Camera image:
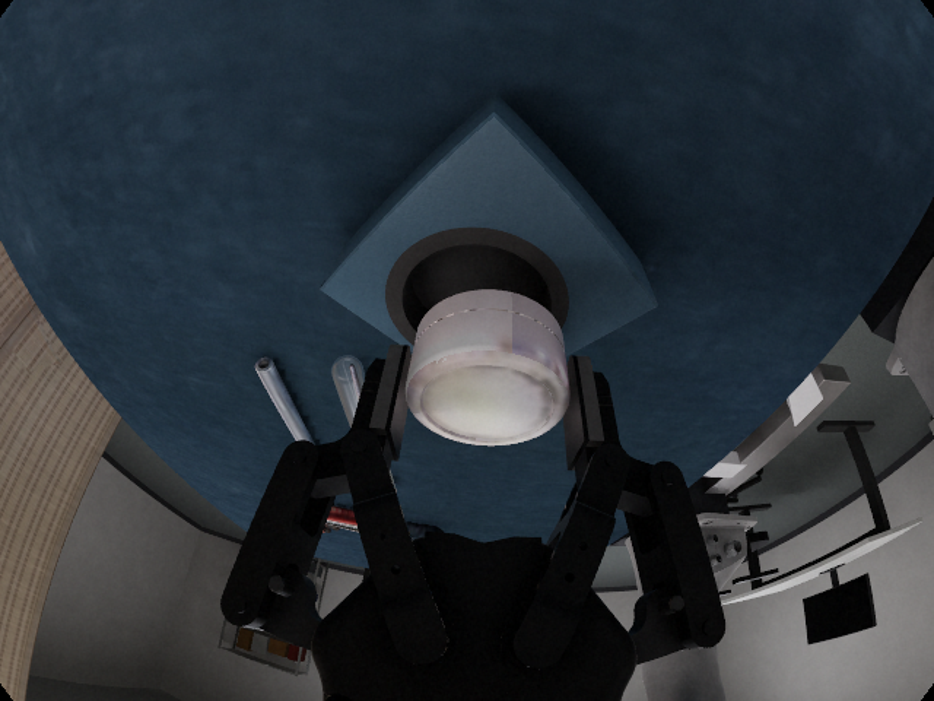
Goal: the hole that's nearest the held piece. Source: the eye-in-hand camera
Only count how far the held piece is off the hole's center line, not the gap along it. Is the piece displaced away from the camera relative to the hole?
Yes
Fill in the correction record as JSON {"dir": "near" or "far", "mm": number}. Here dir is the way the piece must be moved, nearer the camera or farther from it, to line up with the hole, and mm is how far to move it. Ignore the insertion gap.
{"dir": "near", "mm": 5.6}
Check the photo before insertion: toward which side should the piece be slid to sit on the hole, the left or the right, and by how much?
The left, 6.9 mm
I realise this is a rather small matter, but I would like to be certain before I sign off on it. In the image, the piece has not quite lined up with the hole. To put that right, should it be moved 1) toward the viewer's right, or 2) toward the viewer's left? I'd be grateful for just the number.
2
